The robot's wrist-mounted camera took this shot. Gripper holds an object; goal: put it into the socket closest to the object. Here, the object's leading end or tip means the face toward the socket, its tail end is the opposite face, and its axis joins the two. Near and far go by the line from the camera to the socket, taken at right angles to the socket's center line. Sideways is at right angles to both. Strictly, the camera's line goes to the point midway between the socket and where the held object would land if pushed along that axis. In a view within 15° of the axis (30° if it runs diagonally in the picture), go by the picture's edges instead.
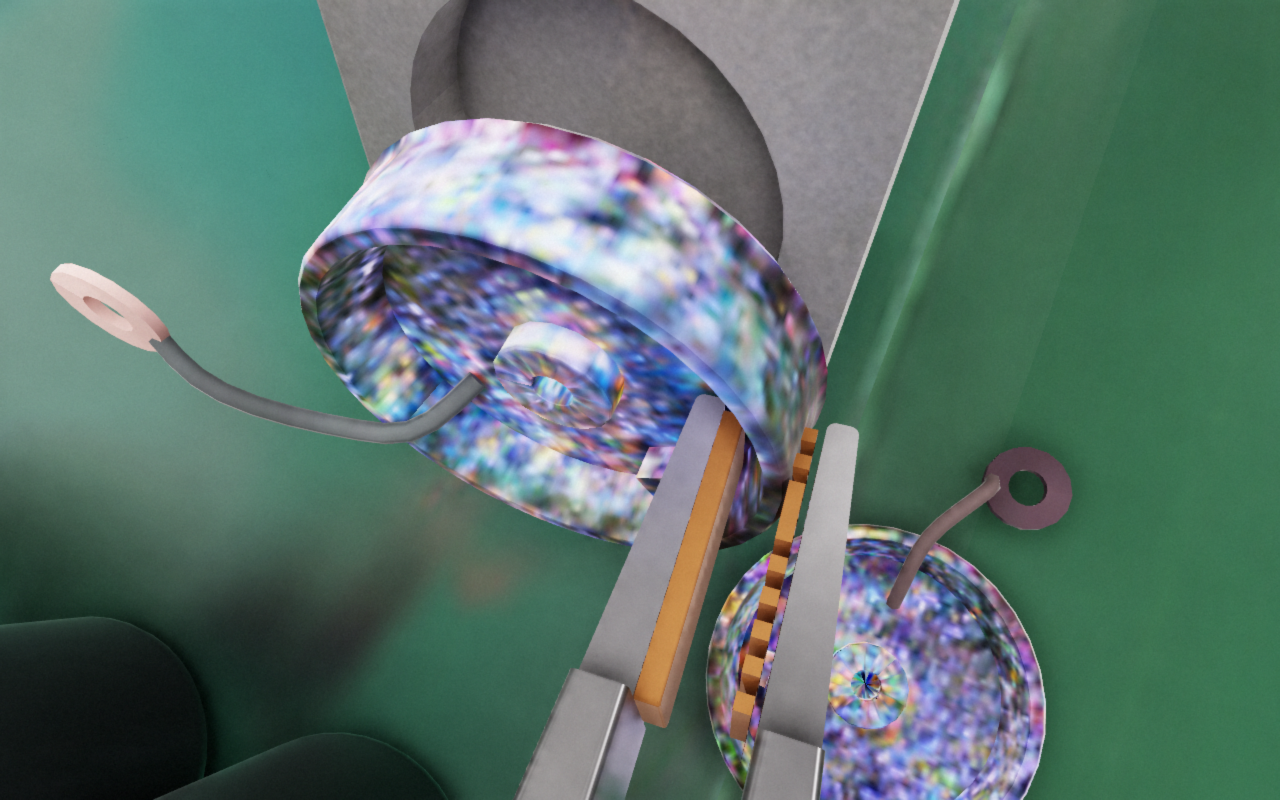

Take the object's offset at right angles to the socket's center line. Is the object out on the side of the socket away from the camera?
No
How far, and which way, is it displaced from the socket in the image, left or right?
13.7 mm right
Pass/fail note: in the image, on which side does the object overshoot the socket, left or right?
Right
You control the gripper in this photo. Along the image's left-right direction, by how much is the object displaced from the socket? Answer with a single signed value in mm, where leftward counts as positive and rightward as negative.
-13.7 mm
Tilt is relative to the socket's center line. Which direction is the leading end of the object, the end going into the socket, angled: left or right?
left
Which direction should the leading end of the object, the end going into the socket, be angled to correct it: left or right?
right
